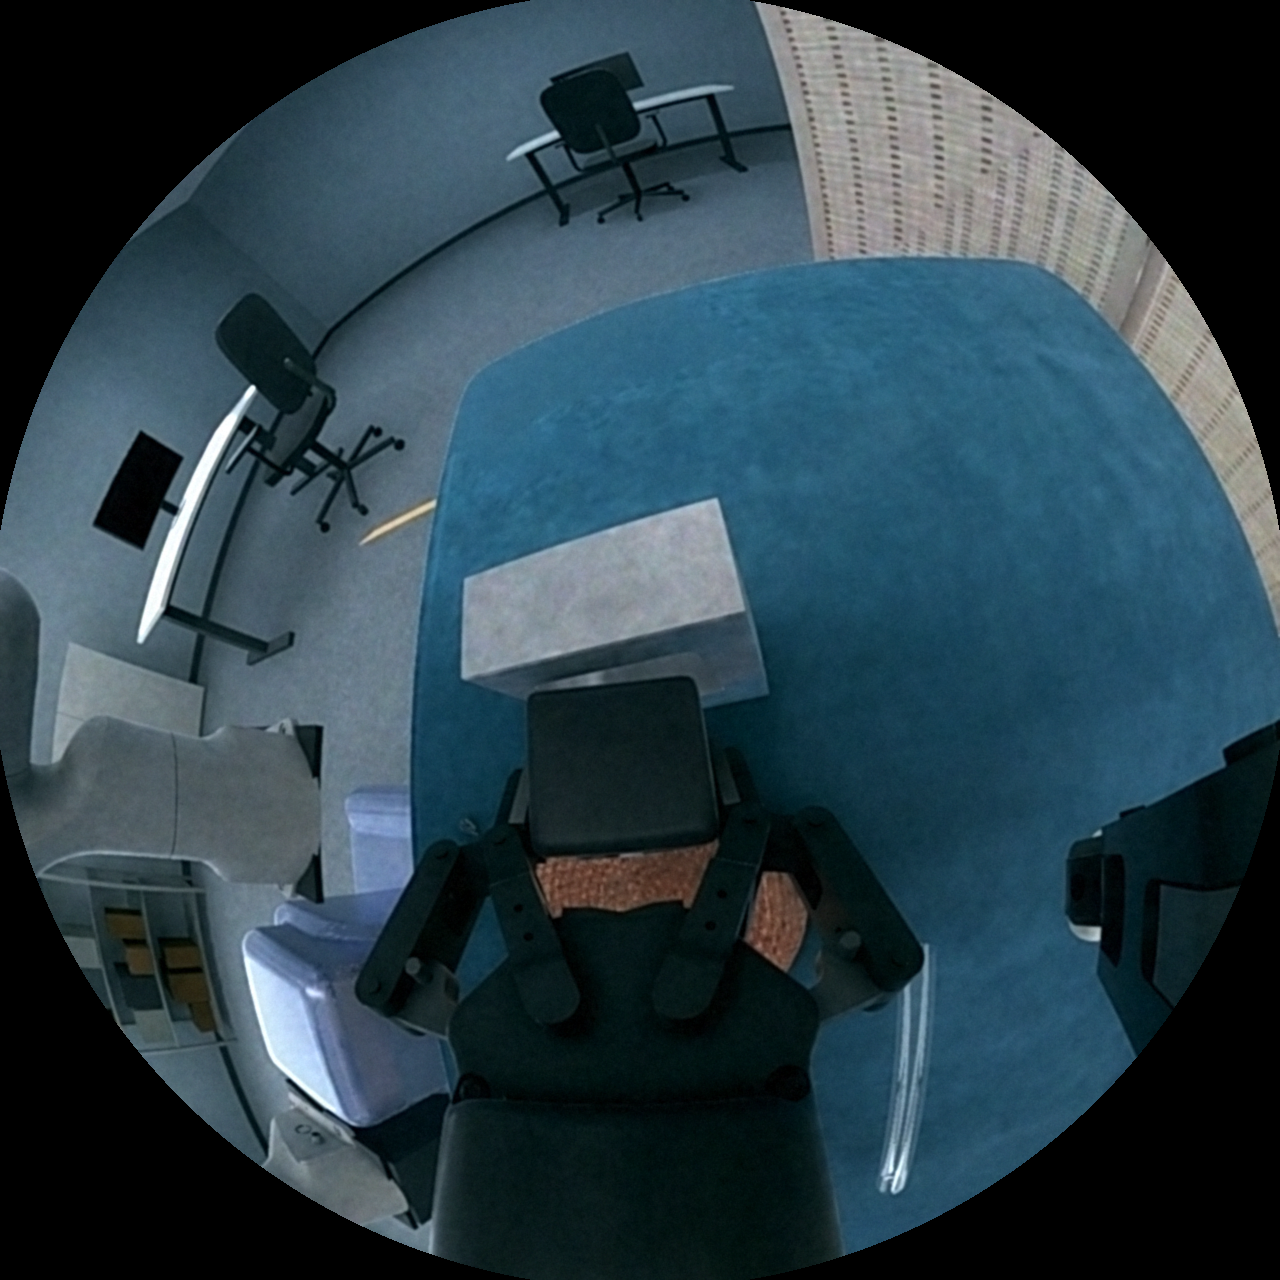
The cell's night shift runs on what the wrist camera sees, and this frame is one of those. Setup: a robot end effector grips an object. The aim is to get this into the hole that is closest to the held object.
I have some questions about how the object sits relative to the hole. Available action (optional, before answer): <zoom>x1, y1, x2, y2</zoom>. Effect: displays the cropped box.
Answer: <zoom>320, 480, 760, 920</zoom>
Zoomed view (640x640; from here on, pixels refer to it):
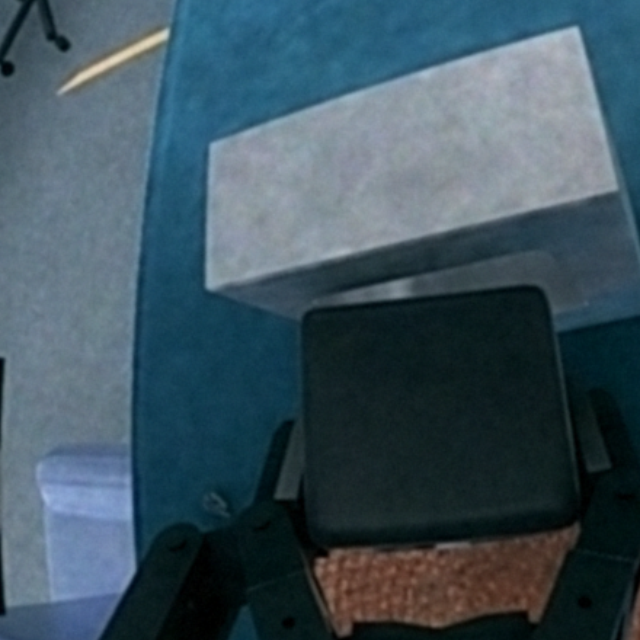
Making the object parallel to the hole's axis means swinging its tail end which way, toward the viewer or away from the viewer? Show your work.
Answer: If it were straight, the object would be seen about 78° from end-on
It's seen about 72° from end-on
Its tail end leans 78 - 72 = 6° toward the viewer, so its leading end points away from the viewer
Answer: away
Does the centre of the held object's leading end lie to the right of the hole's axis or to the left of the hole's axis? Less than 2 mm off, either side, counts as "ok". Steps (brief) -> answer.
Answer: Leading end at (434, 332), hole at (465, 304)
Gap along the axis ≈ 6.5 mm
Pushed straight in, it lands at (431, 308)
Its miss has a component of 33.5 px to the left
Scale that way ≈ 3.72 px/mm
Offset = 33.5 / 3.72 = 9.0 mm
Answer: left
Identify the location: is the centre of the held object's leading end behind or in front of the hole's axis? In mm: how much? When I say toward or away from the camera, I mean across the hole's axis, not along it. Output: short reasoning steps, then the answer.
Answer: Leading end at (434, 332), hole at (465, 304)
Gap along the axis ≈ 6.5 mm
Pushed straight in, it lands at (431, 308)
Its miss has a component of 0.1 px away from the viewer
Scale that way ≈ 0.88 px/mm
Offset = 0.1 / 0.88 = 0.1 mm
Answer: behind, 0.1 mm
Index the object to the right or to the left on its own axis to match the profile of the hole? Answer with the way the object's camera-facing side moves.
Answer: left
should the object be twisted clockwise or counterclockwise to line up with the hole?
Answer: counterclockwise
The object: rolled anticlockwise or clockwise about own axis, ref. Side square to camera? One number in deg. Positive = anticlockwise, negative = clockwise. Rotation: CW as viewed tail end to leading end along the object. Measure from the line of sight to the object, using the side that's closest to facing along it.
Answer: 5
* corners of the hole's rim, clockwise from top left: (302, 300), (544, 247), (591, 306), (414, 340)
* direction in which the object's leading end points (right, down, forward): [-0.12, -0.89, 0.45]
